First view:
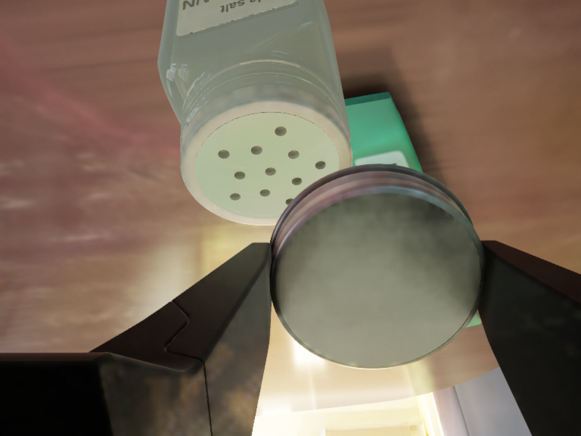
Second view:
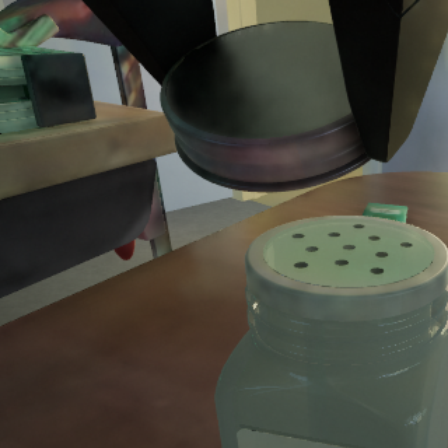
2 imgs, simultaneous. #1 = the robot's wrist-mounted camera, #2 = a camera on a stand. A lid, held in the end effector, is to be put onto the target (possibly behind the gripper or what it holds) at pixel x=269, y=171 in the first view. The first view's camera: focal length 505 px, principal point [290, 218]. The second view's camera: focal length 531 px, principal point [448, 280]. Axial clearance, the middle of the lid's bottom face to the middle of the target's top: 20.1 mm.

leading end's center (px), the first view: [370, 261]
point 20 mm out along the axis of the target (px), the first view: [275, 240]
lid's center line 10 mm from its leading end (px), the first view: [376, 285]
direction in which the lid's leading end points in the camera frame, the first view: [0.03, -0.41, 0.91]
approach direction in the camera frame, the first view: [-0.09, -0.76, 0.65]
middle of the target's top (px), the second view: [350, 247]
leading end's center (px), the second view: [290, 120]
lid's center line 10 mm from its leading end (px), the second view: [278, 75]
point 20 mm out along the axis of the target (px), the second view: [349, 144]
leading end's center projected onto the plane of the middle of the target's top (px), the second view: [295, 213]
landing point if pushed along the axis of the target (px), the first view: [355, 193]
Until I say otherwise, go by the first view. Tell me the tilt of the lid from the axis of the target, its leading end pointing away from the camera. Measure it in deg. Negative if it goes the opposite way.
26
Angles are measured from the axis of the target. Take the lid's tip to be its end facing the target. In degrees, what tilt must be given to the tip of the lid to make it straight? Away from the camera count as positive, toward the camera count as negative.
-26°
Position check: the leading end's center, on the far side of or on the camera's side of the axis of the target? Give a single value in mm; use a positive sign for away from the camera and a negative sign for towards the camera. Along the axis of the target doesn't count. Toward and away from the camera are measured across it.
12.4
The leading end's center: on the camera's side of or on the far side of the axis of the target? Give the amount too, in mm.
far side, 12.4 mm
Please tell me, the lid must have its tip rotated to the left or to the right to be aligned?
To the left.
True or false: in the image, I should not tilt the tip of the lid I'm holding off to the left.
False
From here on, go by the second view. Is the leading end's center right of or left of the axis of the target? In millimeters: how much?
left, 10.9 mm
